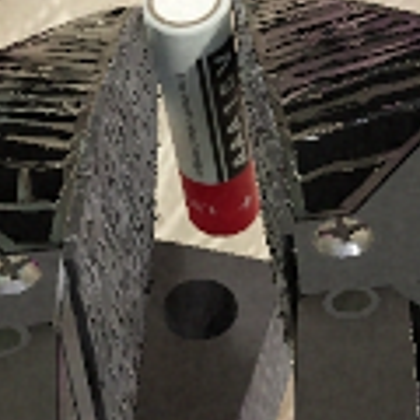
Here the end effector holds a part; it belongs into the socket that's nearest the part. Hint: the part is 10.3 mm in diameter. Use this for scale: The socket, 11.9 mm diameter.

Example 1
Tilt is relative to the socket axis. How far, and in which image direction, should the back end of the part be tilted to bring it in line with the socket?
4° to the right
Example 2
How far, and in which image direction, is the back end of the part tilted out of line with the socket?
4° to the left
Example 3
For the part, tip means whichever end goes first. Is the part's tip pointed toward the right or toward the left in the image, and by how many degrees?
Toward the right, 4°
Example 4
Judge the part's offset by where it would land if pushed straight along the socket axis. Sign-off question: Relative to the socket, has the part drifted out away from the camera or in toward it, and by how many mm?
In toward the camera, 3.2 mm
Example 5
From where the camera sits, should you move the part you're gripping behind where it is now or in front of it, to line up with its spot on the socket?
Behind
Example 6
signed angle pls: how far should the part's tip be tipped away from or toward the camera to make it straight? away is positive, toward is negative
-5°
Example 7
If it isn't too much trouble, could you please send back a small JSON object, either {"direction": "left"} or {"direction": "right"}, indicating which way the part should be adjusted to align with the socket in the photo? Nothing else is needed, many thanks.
{"direction": "left"}
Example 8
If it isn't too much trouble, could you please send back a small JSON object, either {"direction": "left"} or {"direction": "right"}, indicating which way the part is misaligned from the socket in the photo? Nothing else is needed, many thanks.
{"direction": "right"}
